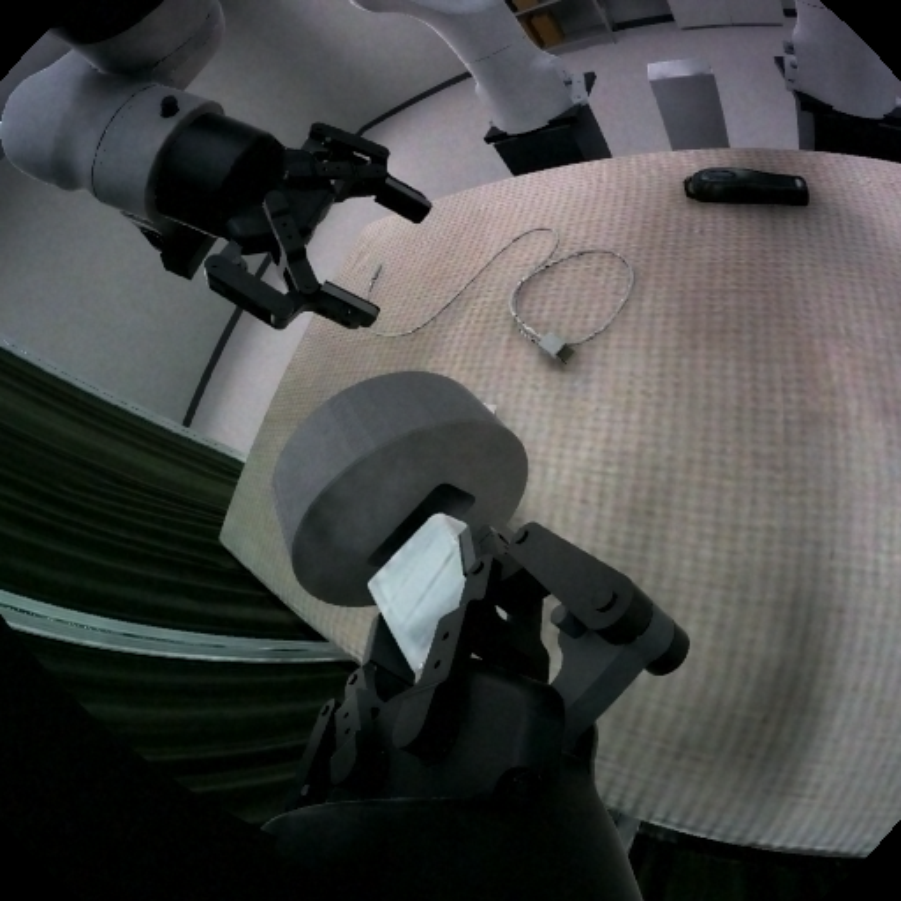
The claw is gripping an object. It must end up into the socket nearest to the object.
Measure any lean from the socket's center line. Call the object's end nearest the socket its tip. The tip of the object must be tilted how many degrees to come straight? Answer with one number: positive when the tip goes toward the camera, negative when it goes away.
+2°

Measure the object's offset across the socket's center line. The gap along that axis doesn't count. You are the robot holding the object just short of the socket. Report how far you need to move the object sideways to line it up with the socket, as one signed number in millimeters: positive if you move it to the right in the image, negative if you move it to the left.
+8 mm

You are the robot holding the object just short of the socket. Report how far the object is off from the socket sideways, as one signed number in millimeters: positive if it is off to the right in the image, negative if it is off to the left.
-8 mm

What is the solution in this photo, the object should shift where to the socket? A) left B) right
B
